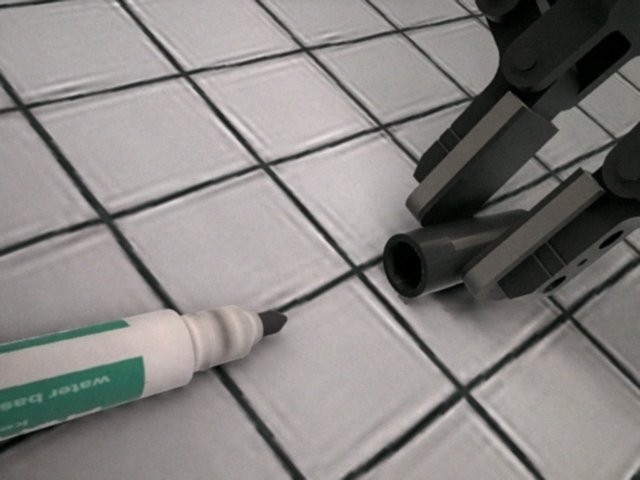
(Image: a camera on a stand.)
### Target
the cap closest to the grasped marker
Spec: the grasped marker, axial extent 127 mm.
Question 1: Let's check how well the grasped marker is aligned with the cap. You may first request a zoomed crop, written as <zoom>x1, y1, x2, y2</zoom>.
<zoom>140, 120, 500, 480</zoom>
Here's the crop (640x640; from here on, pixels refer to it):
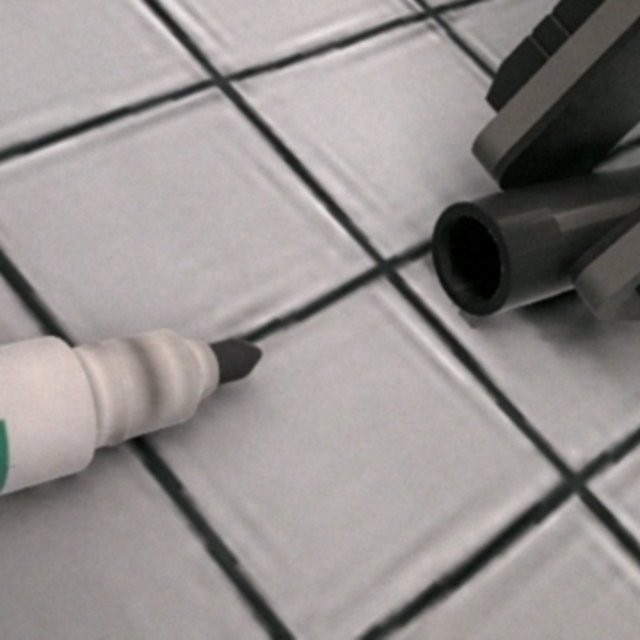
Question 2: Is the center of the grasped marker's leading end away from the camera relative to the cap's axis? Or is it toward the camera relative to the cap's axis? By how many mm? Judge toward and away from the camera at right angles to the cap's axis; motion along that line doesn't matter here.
1.5 mm away
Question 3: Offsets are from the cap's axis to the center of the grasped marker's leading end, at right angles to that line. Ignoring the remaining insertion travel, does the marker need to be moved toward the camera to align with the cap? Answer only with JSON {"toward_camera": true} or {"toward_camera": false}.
{"toward_camera": true}
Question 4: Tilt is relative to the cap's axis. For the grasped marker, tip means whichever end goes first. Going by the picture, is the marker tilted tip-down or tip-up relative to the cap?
tip-down
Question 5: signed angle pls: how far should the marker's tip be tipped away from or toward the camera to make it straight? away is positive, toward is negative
-2.7°
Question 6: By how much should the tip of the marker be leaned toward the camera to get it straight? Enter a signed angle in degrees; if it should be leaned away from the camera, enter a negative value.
2.7°
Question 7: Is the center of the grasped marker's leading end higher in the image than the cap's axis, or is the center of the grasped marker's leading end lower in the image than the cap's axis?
Lower
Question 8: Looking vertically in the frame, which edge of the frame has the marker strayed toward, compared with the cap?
The bottom edge
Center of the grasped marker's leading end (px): (259, 352)
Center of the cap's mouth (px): (469, 259)
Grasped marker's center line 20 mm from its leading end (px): (112, 390)
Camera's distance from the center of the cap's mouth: 17.7 cm
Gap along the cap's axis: 34.2 mm
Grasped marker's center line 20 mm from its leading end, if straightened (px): (110, 396)
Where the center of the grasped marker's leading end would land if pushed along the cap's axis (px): (470, 290)
